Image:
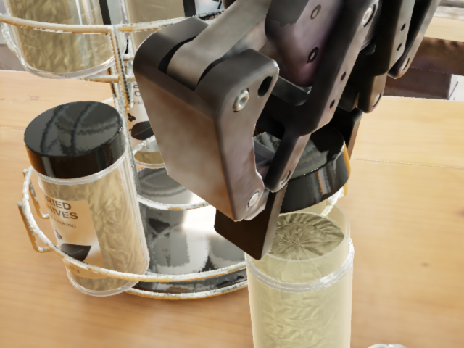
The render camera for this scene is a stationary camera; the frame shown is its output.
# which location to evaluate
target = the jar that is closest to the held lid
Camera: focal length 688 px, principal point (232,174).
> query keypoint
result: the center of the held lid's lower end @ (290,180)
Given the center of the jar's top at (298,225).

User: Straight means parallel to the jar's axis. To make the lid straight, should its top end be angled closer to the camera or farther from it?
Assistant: It should be angled closer to the camera.

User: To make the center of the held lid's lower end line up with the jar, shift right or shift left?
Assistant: Right

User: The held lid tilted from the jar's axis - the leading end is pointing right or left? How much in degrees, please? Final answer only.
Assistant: Right, 12 degrees

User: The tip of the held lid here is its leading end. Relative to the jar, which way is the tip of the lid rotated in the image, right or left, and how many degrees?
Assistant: Right, 12 degrees
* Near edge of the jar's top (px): (299,262)
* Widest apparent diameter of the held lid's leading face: 122 px
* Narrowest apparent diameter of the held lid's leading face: 58 px
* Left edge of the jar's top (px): (246,227)
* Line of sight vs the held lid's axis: 62 degrees
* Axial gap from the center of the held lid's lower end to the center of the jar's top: 21.9 mm
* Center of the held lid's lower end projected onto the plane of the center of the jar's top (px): (292,224)
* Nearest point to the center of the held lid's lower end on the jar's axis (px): (296,181)
